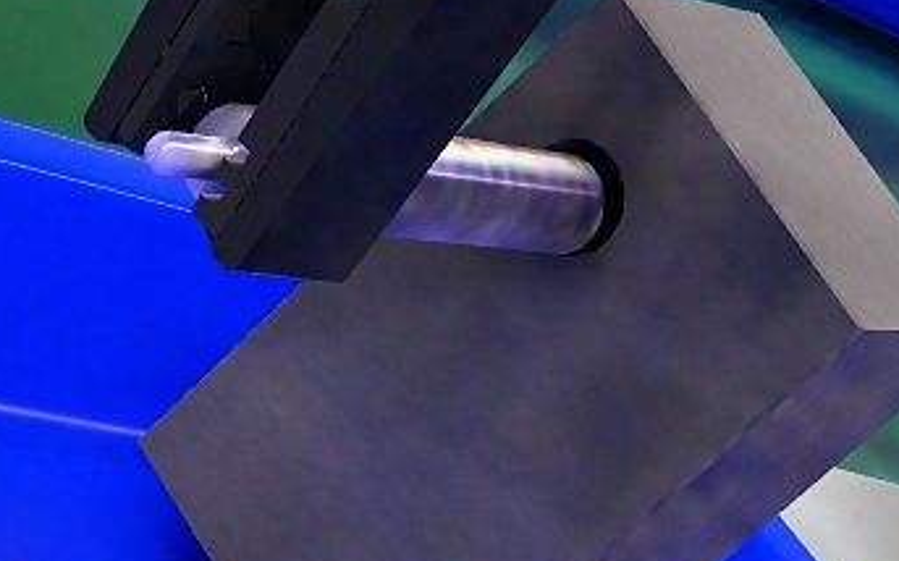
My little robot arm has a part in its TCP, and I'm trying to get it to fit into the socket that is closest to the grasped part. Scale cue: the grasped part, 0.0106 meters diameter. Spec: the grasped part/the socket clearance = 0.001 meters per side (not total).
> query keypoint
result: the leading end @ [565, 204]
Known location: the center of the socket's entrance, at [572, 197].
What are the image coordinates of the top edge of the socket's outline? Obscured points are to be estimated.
[577, 137]

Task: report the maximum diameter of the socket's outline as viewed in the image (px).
120 px

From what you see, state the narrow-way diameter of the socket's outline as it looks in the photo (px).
102 px

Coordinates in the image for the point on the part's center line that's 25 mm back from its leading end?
[426, 186]

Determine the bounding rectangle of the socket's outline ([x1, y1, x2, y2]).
[520, 137, 624, 257]

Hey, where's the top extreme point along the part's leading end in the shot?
[570, 153]

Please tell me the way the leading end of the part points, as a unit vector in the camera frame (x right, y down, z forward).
[0.50, 0.05, 0.86]

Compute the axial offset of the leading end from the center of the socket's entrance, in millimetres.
1.5 mm

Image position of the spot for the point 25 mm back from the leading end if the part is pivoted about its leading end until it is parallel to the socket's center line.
[438, 192]

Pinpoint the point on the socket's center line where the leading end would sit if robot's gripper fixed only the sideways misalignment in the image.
[565, 197]

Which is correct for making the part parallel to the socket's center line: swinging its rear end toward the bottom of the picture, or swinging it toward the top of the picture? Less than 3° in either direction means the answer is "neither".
neither

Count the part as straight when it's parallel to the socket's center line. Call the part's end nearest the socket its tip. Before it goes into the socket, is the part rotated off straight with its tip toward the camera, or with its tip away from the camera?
It's rotated with its tip toward the camera.

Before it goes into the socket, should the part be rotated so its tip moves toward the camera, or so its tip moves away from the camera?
It should be rotated so its tip moves away from the camera.
